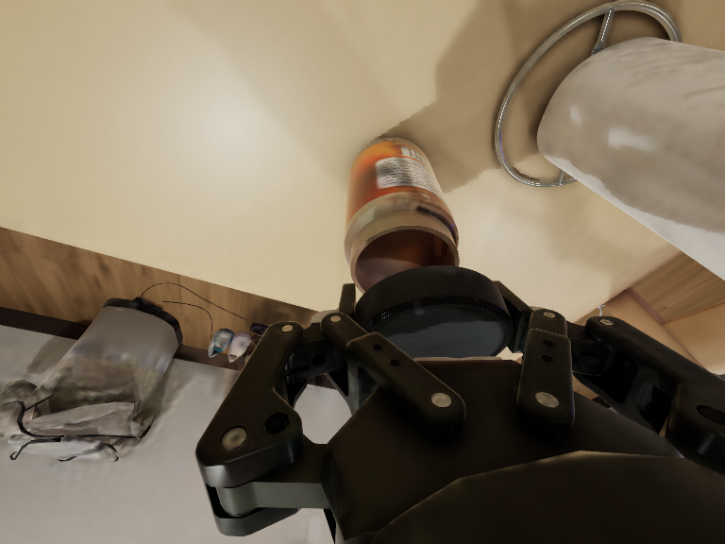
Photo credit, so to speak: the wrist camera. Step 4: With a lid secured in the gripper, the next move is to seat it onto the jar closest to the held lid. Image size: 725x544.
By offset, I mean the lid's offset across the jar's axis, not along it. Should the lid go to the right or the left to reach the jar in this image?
The left
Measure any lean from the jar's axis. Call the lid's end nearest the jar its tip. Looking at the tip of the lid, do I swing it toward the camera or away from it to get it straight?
Away
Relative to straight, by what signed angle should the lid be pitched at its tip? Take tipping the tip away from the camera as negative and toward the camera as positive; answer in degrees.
-3.0°
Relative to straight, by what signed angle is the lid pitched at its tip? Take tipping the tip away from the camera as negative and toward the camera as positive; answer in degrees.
+3.0°
